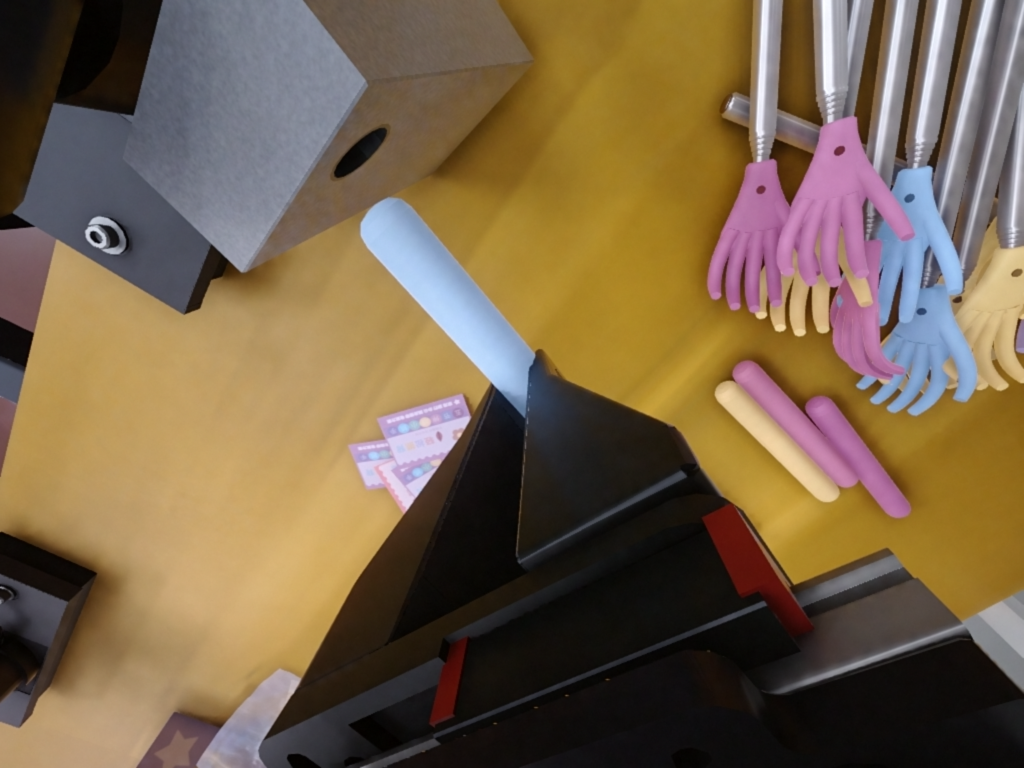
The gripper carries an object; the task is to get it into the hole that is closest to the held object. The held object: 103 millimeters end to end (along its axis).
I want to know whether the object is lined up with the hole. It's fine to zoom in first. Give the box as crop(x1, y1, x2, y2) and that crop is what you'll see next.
crop(200, 50, 520, 370)
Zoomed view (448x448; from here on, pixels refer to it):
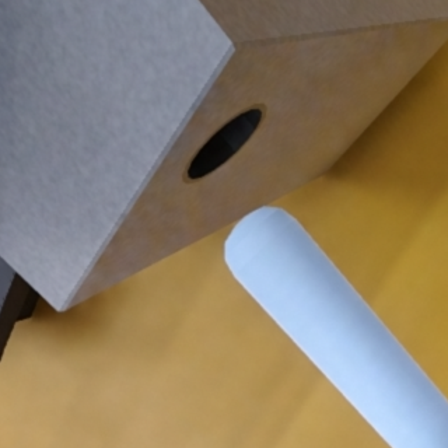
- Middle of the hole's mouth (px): (225, 144)
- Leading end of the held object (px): (241, 220)
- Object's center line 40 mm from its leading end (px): (404, 405)
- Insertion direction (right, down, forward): [-0.63, -0.71, -0.32]
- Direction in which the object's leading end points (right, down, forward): [-0.62, -0.69, -0.37]
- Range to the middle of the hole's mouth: 11.9 cm
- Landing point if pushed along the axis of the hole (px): (184, 154)
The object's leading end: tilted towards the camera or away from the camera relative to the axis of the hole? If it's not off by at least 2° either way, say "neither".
Towards
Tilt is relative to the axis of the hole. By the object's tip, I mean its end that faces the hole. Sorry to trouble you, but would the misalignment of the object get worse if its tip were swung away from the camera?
No
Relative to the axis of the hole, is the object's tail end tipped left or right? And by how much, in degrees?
0°
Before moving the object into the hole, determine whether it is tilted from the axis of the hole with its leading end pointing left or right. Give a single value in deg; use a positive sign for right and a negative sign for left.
0
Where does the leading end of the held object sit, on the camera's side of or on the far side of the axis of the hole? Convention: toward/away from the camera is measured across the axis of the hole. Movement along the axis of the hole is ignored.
Camera's side
